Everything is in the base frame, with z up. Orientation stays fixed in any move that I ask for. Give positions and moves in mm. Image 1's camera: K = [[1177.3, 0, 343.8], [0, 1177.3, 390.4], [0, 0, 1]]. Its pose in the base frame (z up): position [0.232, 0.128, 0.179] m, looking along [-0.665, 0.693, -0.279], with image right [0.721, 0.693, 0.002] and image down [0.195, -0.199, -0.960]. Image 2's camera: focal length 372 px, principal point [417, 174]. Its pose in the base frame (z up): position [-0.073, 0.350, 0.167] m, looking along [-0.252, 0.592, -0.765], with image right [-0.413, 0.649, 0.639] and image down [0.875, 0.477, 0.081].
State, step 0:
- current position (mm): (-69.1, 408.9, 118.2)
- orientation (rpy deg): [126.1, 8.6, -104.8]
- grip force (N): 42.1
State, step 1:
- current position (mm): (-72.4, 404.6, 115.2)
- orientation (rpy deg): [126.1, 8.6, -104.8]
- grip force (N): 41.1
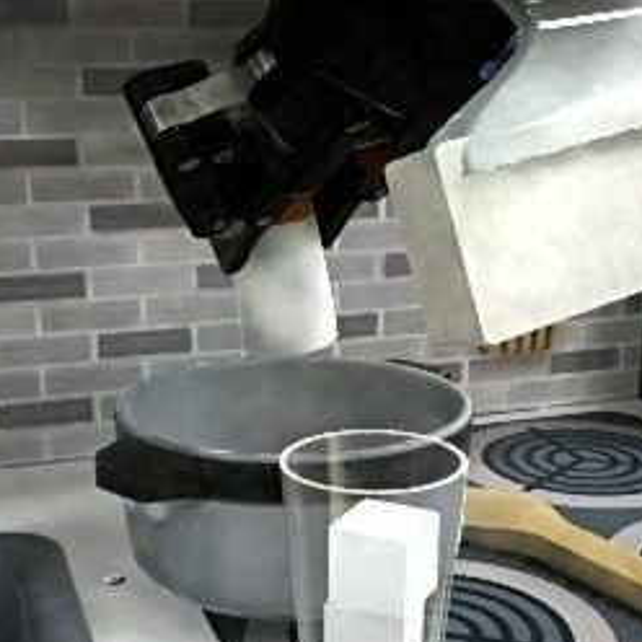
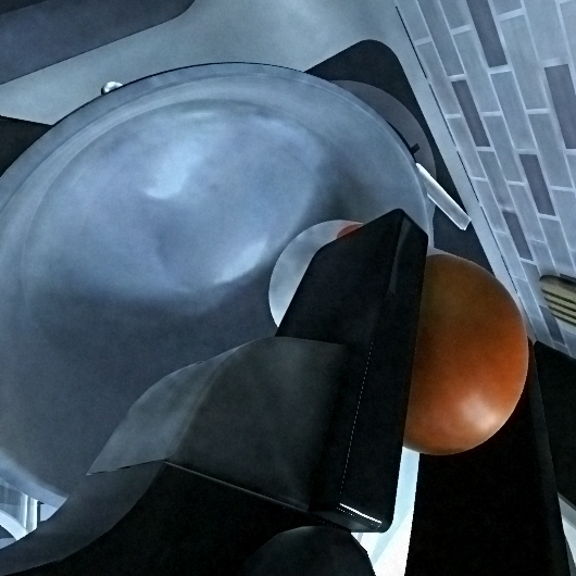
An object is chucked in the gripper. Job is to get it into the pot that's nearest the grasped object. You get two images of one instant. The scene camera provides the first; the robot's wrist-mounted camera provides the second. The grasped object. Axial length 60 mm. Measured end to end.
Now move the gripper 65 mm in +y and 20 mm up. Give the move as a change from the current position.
(0.0, 65.0, 20.0)
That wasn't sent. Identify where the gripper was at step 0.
(-69.1, 408.9, 118.2)
